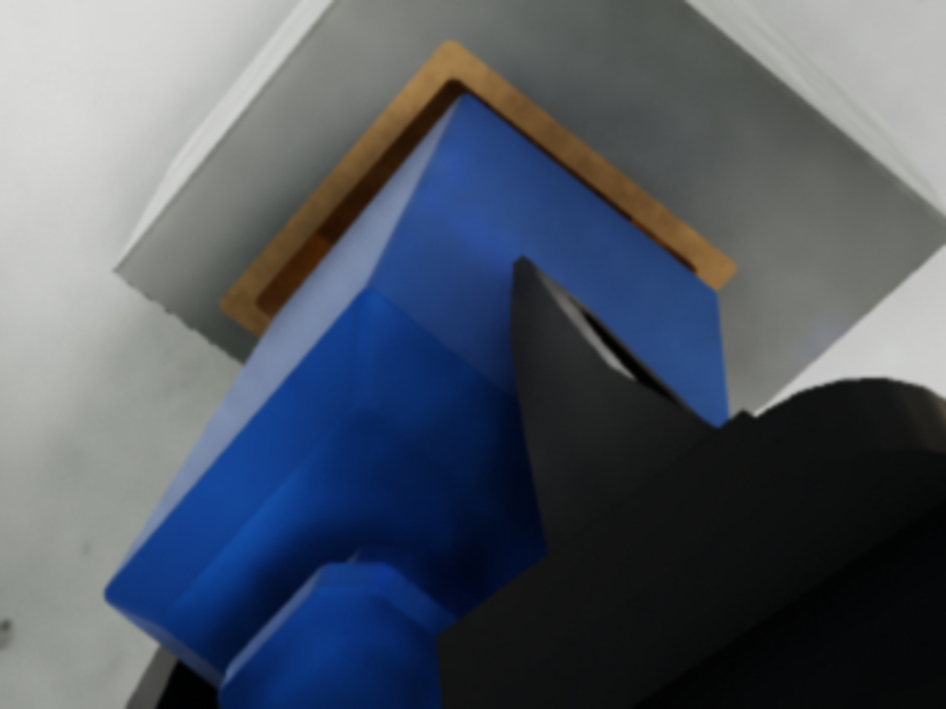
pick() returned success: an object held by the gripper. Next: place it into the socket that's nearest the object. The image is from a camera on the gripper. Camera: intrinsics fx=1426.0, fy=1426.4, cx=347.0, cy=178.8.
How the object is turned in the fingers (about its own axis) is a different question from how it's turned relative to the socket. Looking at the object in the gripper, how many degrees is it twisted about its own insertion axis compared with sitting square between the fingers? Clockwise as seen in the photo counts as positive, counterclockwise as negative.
-7°
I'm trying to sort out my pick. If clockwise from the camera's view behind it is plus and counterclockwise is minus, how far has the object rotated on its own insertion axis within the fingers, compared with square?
-7°
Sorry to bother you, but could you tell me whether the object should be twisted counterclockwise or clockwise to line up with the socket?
Clockwise
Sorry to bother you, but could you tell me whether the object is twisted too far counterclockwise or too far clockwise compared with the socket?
Counterclockwise
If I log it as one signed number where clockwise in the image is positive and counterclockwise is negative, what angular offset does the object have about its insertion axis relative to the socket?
-2°
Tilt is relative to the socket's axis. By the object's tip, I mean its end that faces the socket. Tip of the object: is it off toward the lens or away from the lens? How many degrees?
Away from the lens, 5°
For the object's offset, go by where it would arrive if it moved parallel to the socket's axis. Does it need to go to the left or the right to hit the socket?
left
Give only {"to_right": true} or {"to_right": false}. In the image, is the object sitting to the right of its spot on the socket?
{"to_right": true}
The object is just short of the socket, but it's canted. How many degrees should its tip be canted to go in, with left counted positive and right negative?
+6°
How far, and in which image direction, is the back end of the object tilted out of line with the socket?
6° to the left
